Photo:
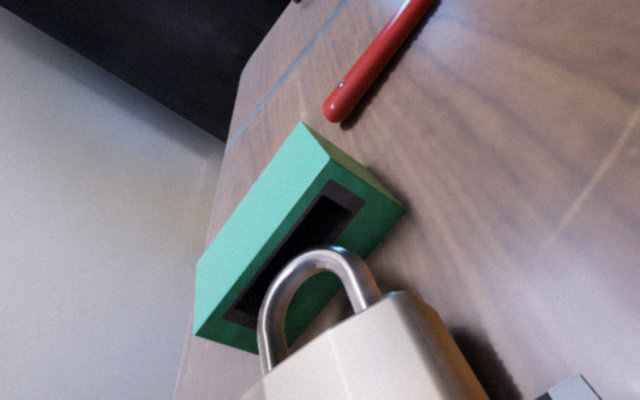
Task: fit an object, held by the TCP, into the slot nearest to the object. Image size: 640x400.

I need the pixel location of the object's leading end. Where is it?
(297, 258)
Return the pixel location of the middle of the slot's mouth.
(292, 261)
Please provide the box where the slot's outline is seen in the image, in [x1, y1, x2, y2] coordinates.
[233, 194, 352, 320]
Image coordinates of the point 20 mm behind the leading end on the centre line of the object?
(314, 317)
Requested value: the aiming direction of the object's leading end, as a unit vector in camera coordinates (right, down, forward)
[-0.26, -0.61, 0.75]
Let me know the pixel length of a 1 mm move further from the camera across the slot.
2.7
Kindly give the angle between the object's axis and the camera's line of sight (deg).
48.7
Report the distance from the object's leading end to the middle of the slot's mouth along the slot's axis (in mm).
2.2
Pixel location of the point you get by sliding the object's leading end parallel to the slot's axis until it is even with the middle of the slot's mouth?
(295, 254)
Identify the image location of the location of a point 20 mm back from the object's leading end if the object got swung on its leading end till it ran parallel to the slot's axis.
(314, 307)
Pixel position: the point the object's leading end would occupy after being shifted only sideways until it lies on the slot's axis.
(293, 266)
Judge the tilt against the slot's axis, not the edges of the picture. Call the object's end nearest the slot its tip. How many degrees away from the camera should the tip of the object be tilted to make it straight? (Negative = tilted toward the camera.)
10.7°
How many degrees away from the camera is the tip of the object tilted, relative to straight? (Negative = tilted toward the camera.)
-10.7°
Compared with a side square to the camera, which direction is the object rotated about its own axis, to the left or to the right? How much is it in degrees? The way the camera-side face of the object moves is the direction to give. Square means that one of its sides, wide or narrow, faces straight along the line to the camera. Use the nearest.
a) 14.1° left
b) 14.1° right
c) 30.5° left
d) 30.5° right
c
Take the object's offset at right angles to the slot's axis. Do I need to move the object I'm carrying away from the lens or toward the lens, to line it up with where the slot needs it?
I need to move it away from the lens.
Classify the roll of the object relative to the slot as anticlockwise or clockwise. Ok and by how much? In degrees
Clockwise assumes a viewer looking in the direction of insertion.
9.1° clockwise
